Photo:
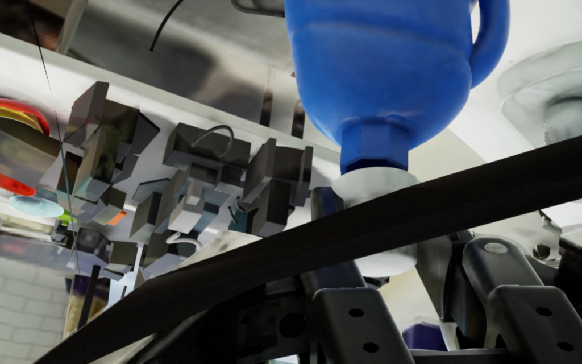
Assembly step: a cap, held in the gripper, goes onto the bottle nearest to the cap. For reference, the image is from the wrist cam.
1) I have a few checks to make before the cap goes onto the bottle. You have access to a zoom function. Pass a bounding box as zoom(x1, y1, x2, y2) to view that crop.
zoom(270, 130, 470, 330)
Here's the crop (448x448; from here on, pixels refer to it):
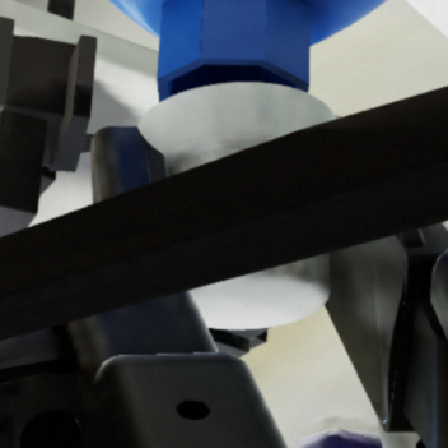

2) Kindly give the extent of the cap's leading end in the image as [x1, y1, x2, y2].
[136, 78, 335, 171]

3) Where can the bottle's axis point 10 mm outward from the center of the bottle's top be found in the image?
(229, 168)

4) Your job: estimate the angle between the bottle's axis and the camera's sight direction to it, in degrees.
61

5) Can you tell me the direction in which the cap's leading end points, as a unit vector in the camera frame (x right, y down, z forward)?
[-0.01, -0.88, 0.47]

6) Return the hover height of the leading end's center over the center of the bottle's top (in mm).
3.1

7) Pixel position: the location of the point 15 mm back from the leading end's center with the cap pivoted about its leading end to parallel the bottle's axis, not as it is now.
(230, 238)

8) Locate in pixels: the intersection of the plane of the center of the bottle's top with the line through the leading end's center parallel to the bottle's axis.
(236, 105)

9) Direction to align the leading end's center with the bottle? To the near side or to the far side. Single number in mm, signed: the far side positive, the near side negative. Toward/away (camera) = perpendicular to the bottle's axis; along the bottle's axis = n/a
-2.4

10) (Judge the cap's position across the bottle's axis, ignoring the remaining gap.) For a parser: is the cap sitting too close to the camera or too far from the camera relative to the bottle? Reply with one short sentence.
It is too far from the camera.

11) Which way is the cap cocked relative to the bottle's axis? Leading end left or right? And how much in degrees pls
6 deg left

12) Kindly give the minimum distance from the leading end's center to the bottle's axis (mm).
2.4
